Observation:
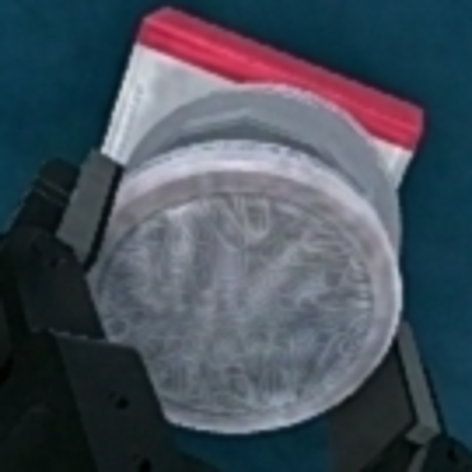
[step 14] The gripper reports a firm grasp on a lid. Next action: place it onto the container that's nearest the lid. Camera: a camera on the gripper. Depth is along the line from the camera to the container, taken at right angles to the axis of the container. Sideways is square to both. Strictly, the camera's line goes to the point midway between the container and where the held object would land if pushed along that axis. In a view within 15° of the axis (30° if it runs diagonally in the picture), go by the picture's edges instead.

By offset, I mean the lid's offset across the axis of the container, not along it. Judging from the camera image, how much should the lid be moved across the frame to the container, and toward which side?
1.8 mm toward the left

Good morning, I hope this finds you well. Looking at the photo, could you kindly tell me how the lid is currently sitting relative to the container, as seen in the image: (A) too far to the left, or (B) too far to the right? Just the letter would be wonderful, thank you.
B

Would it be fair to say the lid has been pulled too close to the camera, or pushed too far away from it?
pushed

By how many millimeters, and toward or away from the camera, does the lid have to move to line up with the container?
3.5 mm toward the camera.

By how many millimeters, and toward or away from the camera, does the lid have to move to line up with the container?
3.5 mm toward the camera.

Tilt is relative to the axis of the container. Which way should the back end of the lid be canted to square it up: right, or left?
It should be canted left.

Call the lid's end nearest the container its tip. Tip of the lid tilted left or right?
Left
